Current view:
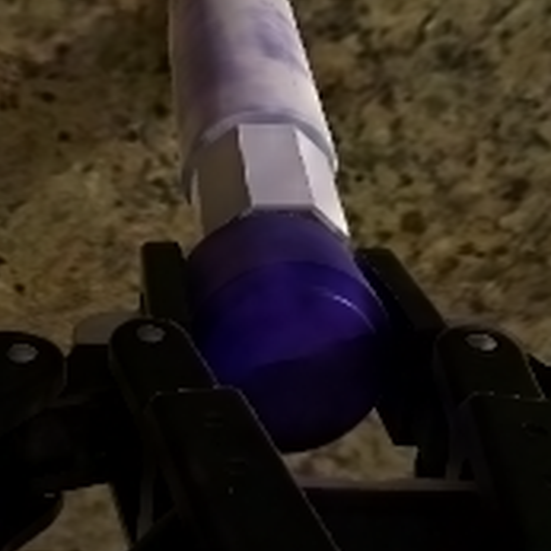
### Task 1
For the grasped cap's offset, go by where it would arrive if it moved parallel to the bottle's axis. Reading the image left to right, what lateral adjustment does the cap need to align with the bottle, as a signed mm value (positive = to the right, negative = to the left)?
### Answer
+3 mm
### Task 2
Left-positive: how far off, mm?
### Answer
3 mm
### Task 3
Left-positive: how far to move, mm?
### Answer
-3 mm
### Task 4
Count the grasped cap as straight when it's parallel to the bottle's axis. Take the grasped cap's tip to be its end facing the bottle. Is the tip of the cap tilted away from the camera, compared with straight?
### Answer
Yes
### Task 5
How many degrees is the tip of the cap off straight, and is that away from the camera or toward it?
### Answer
21°, away from the camera
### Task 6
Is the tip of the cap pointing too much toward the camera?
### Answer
No
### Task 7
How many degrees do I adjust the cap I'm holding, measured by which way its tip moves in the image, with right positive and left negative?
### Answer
6°
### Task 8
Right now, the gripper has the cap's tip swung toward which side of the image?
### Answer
Left
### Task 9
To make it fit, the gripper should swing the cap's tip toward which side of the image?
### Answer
Right
